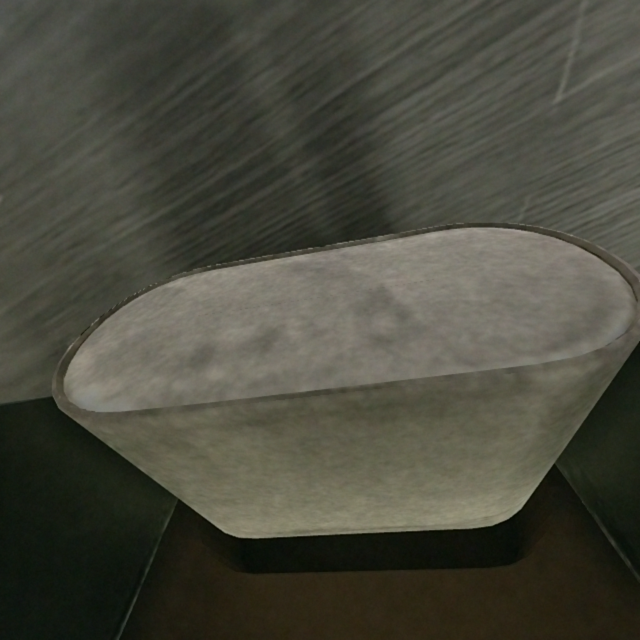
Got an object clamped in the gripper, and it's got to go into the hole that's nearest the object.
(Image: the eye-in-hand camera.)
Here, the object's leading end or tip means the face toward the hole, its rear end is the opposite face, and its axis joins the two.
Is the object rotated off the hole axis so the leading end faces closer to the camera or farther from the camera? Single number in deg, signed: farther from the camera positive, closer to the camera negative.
0
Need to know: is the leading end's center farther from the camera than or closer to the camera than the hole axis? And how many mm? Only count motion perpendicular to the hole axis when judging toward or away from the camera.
farther, 3 mm
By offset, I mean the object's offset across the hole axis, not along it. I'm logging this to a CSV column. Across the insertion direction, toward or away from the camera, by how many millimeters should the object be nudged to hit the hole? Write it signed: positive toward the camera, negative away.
3
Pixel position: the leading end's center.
(352, 449)
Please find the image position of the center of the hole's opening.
(356, 468)
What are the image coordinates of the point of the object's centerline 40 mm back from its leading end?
(317, 313)
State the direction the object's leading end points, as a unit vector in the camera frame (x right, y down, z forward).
[0.19, 0.76, 0.62]
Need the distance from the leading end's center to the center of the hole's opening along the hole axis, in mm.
2 mm
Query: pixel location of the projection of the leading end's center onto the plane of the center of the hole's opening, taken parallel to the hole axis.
(353, 455)
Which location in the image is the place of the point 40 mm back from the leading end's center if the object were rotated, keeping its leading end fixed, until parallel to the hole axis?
(318, 312)
